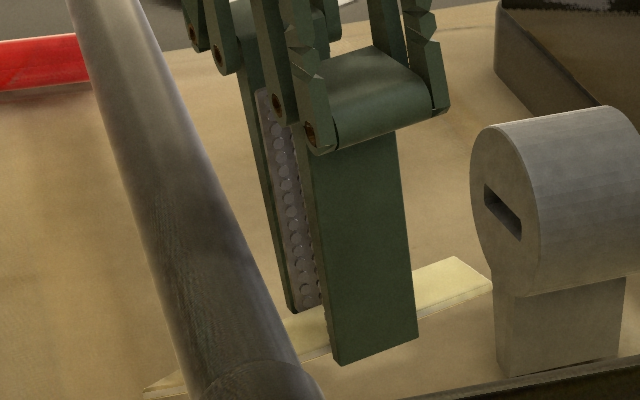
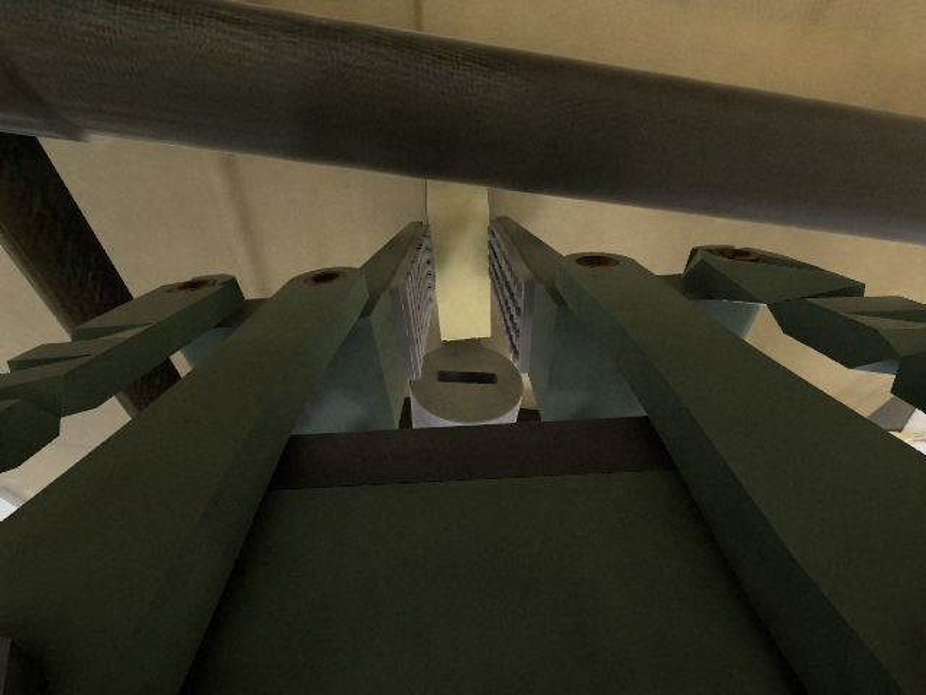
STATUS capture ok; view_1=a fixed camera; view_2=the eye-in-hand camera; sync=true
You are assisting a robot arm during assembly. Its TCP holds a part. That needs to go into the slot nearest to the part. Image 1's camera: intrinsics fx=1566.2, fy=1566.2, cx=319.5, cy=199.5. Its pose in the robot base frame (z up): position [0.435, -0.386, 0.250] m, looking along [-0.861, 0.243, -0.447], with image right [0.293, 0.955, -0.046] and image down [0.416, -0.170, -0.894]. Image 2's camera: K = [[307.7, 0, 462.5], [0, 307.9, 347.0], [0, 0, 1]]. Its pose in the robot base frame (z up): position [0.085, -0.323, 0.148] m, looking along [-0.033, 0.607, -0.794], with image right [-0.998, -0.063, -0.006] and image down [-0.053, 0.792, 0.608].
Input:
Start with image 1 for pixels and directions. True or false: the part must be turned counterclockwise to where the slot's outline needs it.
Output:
False

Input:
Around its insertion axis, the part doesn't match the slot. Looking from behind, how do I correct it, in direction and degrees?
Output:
Clockwise by 7°

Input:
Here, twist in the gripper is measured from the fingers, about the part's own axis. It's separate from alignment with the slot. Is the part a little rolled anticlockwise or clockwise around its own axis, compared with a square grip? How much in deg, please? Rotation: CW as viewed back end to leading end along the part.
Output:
5° anticlockwise

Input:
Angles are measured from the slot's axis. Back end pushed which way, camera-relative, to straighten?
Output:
Away from the camera.

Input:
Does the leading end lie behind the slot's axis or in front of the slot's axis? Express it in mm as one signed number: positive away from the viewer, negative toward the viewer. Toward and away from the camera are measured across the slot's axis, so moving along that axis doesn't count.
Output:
+8

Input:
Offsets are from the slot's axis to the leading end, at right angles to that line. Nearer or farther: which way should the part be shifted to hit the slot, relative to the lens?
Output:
Nearer

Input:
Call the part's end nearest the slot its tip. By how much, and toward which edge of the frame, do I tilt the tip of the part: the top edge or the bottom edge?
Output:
9° toward the bottom edge
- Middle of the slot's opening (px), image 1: (502, 212)
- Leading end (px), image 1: (474, 272)
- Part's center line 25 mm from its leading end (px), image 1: (395, 302)
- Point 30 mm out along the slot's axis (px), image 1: (400, 231)
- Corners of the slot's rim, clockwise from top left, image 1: (483, 181), (521, 220), (521, 243), (483, 203)
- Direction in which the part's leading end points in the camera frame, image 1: [0.90, -0.31, 0.30]
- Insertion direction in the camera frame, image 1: [0.95, -0.17, 0.25]
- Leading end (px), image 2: (465, 338)
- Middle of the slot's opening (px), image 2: (466, 377)
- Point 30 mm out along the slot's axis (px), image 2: (471, 317)
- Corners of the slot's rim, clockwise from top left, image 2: (436, 370), (496, 373), (497, 384), (435, 381)
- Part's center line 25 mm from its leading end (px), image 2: (462, 285)
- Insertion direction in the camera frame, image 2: [-0.05, 0.79, 0.61]
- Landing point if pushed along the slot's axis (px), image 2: (464, 352)
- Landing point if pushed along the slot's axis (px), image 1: (502, 266)

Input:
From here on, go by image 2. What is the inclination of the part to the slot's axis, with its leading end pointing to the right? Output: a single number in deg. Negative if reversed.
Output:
+7
